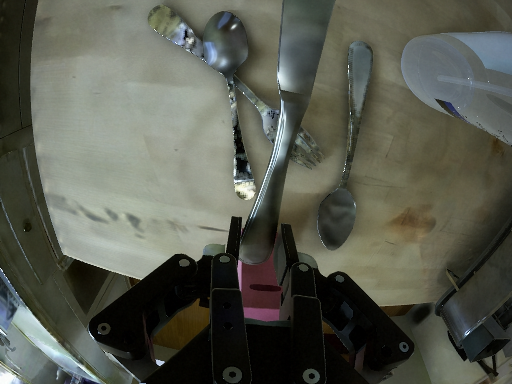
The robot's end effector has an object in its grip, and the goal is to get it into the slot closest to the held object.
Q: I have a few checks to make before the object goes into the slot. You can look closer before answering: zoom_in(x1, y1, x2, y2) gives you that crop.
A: zoom_in(90, 120, 300, 330)
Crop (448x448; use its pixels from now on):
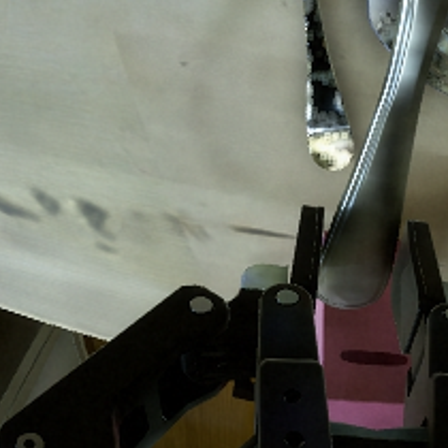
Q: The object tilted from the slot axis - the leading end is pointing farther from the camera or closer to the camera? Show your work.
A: If it were straight, the object would be seen about 44° from end-on
It's seen about 34° from end-on
Its rear end leans 44 - 34 = 10° closer to the camera, so its leading end points farther from the camera
Answer: Farther
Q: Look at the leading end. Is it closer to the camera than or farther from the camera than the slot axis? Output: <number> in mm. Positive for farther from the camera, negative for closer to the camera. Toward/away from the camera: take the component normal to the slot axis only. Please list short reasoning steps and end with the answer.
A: Leading end at (344, 305), slot at (374, 358)
Gap along the axis ≈ 22.2 mm
Pushed straight in, it lands at (334, 344)
Its miss has a component of 1.6 px farther from the camera
Scale that way ≈ 2.02 px/mm
Offset = 1.6 / 2.02 = 0.8 mm
Answer: 0.8
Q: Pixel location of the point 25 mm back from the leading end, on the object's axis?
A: (355, 262)
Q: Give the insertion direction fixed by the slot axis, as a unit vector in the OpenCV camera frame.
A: [-0.19, 0.86, 0.48]
